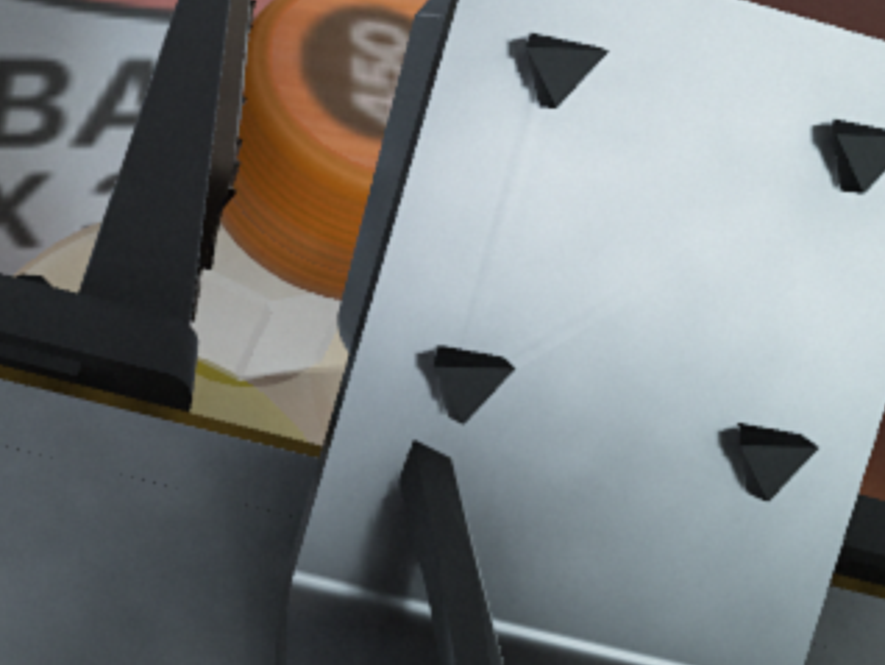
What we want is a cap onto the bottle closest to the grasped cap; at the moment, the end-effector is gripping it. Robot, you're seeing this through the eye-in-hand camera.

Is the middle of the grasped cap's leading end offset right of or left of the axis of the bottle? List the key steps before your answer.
Leading end at (341, 182), bottle at (274, 212)
Gap along the axis ≈ 6.2 mm
Pushed straight on, it lands at (325, 214)
Its miss has a component of 48.1 px right
Scale that way ≈ 8.89 px/mm
Offset = 48.1 / 8.89 = 5.4 mm
Answer: Right
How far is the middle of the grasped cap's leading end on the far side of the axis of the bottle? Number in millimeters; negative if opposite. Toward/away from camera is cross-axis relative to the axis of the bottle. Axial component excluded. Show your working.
Leading end at (341, 182), bottle at (274, 212)
Gap along the axis ≈ 6.2 mm
Pushed straight on, it lands at (325, 214)
Its miss has a component of 19.0 px away from the camera
Scale that way ≈ 6.94 px/mm
Offset = 19.0 / 6.94 = 2.7 mm
Answer: 2.7
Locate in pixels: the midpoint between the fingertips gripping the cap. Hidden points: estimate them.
(365, 99)
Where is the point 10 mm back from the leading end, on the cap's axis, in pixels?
(367, 127)
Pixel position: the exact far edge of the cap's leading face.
(383, 86)
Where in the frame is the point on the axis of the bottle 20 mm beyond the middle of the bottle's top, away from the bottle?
(322, 101)
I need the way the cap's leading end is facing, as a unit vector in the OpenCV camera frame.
[-0.25, 0.59, 0.77]
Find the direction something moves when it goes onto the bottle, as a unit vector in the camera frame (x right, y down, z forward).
[-0.25, 0.59, 0.77]
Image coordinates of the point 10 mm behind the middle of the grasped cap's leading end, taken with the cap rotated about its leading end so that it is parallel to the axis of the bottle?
(367, 127)
